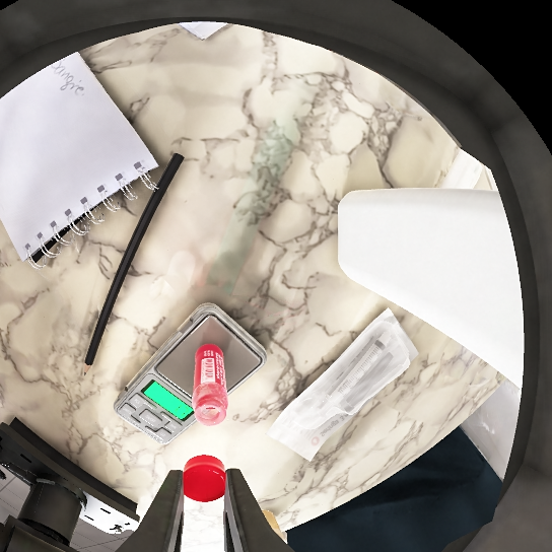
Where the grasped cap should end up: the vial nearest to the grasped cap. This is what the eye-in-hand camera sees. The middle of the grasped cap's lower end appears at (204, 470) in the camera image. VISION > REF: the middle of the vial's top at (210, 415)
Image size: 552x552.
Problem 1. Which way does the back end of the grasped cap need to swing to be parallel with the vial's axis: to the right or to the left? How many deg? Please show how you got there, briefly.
Leading end at (204, 470)
10 mm back along its center line: (204, 487)
If it were straight, that would be at (204, 491)
The difference has a component of 0.1 px to the right
At about 2.79 px/mm, that's 0.1 / 2.79 = 0.0 mm
Its back end leans asin(0.0 / 10) = 0° that way
Final answer: 0 deg
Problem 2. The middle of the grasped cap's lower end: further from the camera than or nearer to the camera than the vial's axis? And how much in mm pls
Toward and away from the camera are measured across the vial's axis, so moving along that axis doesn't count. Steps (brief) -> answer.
Leading end at (204, 470), vial at (210, 415)
Gap along the axis ≈ 35.4 mm
Pushed straight on, it lands at (204, 412)
Its miss has a component of 2.4 px nearer to the camera
Scale that way ≈ 1.56 px/mm
Offset = 2.4 / 1.56 = 1.5 mm
Final answer: 1.5 mm nearer
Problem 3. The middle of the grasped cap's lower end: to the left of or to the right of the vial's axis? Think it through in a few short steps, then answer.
Leading end at (204, 470), vial at (210, 415)
Gap along the axis ≈ 35.4 mm
Pushed straight on, it lands at (204, 412)
Its miss has a component of 5.6 px to the left
Scale that way ≈ 2.06 px/mm
Offset = 5.6 / 2.06 = 2.7 mm
Final answer: left
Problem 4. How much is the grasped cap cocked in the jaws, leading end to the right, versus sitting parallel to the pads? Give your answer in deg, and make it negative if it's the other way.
0
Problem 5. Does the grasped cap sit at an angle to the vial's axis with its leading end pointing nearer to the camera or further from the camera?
further
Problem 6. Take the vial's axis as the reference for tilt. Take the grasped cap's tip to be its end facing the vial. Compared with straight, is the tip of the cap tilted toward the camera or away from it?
The tip is tilted 14° away from the camera.
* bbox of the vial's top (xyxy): [194, 402, 226, 426]
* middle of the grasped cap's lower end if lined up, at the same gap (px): (211, 473)
